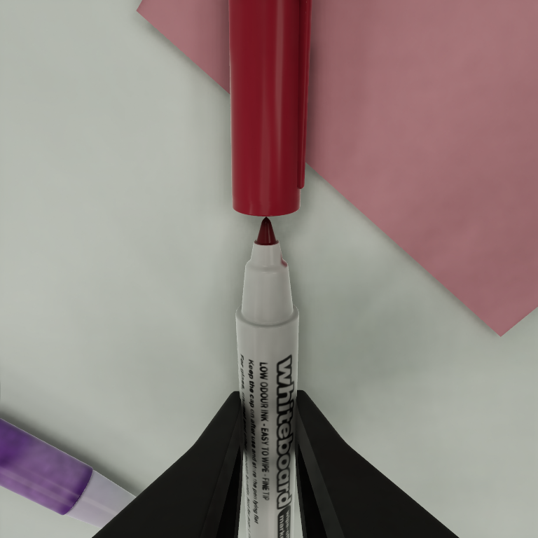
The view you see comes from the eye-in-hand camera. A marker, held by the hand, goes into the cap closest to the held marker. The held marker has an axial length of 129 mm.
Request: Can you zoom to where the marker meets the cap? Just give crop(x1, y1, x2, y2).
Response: crop(200, 190, 340, 330)
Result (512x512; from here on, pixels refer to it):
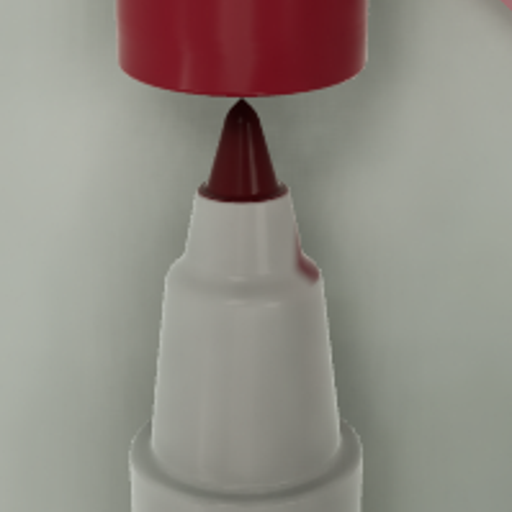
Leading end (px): (241, 97)
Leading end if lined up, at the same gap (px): (242, 96)
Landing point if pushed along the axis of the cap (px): (241, 63)
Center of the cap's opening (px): (242, 63)
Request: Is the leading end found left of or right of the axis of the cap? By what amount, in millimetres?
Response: 0.0 mm
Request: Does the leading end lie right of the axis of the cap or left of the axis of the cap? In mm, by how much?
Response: 0.0 mm
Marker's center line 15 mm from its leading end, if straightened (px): (241, 309)
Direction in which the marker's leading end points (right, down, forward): [-0.01, -0.93, -0.38]
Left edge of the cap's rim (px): (131, 62)
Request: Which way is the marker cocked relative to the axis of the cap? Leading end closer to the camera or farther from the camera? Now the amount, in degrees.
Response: 2° farther
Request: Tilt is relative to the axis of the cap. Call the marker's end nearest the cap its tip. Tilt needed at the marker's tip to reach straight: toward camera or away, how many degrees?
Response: Toward, 2°
